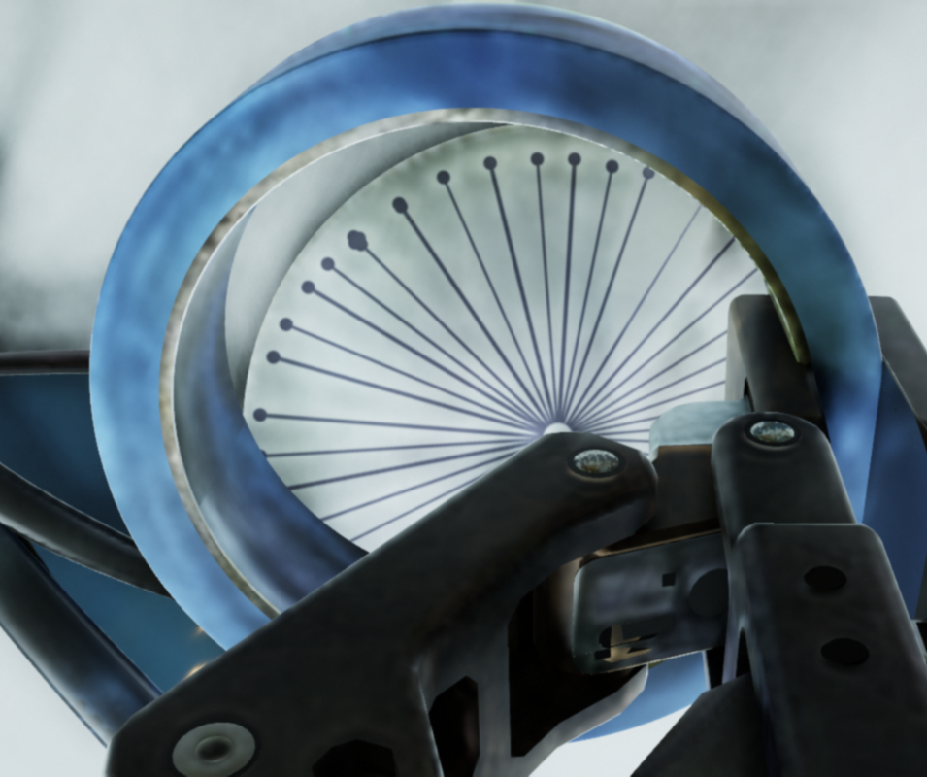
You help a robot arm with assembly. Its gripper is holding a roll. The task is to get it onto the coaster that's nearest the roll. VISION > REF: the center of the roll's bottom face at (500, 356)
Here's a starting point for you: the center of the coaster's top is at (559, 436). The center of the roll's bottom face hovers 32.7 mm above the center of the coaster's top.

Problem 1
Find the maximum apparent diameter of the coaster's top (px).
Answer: 622 px
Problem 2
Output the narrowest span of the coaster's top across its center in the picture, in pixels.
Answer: 607 px
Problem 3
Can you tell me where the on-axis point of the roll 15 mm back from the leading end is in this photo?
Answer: (494, 401)
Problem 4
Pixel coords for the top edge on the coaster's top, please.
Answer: (559, 119)
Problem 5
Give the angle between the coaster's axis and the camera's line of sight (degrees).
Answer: 10°
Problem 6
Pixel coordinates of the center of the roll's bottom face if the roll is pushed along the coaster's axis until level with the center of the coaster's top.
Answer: (486, 343)
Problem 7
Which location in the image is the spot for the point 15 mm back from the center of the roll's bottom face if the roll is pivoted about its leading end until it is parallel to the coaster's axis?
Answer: (508, 363)
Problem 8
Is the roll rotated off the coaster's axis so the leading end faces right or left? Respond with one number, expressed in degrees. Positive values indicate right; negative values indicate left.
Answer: 7
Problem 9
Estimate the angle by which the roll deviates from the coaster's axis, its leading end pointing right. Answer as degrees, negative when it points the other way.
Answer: 7
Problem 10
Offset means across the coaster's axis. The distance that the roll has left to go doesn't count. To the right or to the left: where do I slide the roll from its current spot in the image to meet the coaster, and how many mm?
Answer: To the right, 12.0 mm
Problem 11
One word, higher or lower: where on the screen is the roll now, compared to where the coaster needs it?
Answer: higher
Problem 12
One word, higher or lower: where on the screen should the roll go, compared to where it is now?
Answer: lower
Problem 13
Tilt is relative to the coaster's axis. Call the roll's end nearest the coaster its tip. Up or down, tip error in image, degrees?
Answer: Up 19°
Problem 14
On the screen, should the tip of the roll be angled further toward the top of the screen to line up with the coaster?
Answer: No
